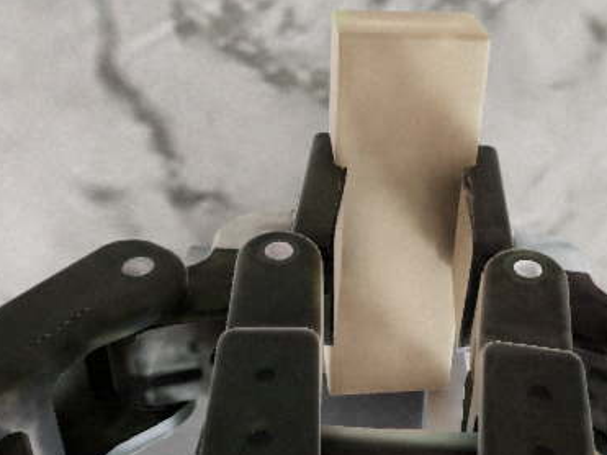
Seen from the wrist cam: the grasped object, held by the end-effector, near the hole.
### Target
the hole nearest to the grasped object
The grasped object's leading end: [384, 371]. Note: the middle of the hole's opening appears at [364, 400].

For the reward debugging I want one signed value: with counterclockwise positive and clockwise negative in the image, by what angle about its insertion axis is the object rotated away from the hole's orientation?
8°

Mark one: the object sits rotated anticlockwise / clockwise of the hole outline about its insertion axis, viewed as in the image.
anticlockwise

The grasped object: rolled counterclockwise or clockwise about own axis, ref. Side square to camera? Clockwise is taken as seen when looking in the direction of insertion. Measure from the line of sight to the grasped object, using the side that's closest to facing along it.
counterclockwise

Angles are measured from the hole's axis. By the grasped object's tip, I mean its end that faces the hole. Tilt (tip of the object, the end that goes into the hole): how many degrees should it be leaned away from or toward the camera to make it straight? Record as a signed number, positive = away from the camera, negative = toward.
2°

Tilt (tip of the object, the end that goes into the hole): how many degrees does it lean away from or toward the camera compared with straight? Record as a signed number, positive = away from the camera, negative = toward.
-2°

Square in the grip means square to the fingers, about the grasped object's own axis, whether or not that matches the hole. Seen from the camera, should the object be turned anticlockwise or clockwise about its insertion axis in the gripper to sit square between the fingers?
Clockwise

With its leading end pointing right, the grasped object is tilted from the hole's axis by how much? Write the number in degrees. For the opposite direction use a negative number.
0

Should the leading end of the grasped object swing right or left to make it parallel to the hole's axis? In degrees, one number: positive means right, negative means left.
0

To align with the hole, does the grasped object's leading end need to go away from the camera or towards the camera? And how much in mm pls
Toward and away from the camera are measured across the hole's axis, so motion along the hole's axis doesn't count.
towards, 9 mm

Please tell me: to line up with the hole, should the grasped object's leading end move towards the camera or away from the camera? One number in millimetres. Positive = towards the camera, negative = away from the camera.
+9
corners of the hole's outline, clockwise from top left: [302, 372], [426, 376], [430, 429], [296, 426]
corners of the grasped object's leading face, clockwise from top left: [323, 353], [435, 347], [448, 390], [328, 397]
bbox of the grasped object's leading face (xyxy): [323, 347, 448, 397]
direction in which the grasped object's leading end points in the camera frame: [-0.07, 0.86, 0.51]

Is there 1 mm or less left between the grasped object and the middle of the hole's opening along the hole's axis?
yes
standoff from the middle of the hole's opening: 0 mm
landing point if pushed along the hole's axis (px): [384, 373]
